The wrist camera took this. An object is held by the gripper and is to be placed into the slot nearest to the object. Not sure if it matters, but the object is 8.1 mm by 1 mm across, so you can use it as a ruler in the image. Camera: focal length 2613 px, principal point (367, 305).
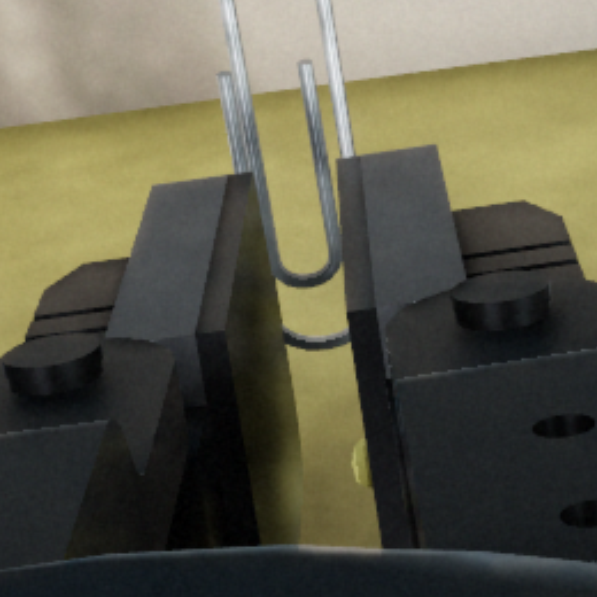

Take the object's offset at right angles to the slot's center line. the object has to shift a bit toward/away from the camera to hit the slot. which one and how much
away, 2.7 mm
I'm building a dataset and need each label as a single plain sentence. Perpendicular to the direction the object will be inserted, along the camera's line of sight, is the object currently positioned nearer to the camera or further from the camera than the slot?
It is positioned nearer to the camera.
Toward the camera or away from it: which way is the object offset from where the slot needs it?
Toward
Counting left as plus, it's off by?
7.2 mm
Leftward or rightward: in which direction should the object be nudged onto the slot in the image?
Rightward
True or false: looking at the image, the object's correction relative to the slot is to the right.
True
